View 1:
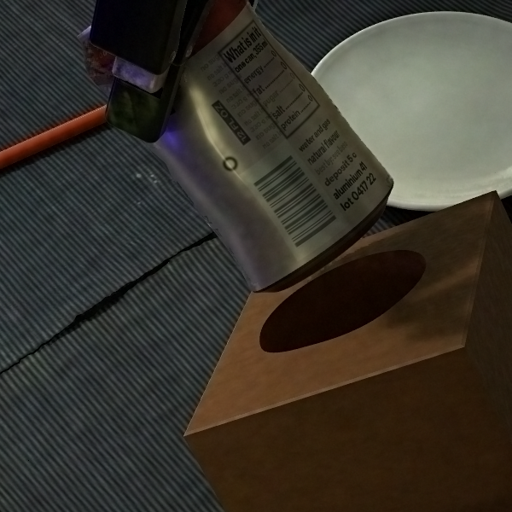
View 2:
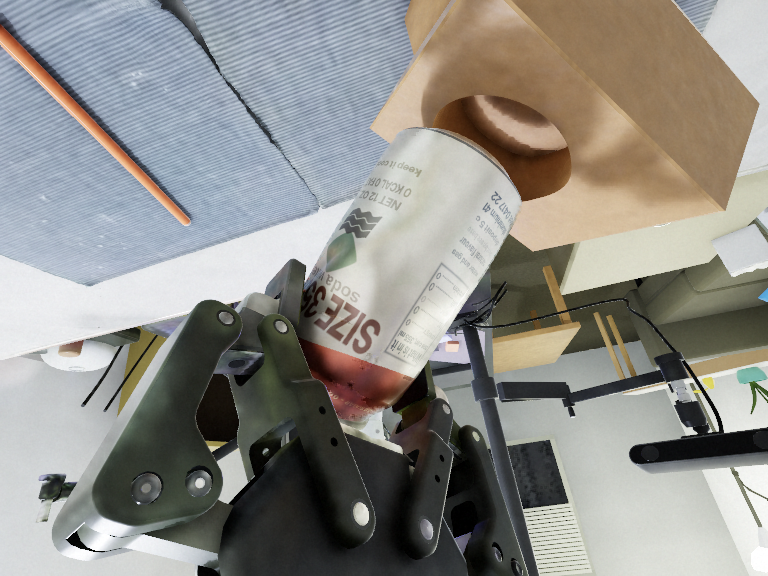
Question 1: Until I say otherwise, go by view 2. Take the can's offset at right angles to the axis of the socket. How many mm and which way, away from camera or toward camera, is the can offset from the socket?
5.7 mm toward the camera.
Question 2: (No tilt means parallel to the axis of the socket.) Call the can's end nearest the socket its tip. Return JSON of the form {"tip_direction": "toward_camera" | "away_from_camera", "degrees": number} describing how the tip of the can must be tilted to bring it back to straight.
{"tip_direction": "away_from_camera", "degrees": 11}
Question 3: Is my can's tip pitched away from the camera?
No.
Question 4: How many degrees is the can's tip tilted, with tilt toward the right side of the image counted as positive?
6°
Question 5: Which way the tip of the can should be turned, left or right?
It should be turned to the left.
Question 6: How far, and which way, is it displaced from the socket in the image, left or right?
10.7 mm left
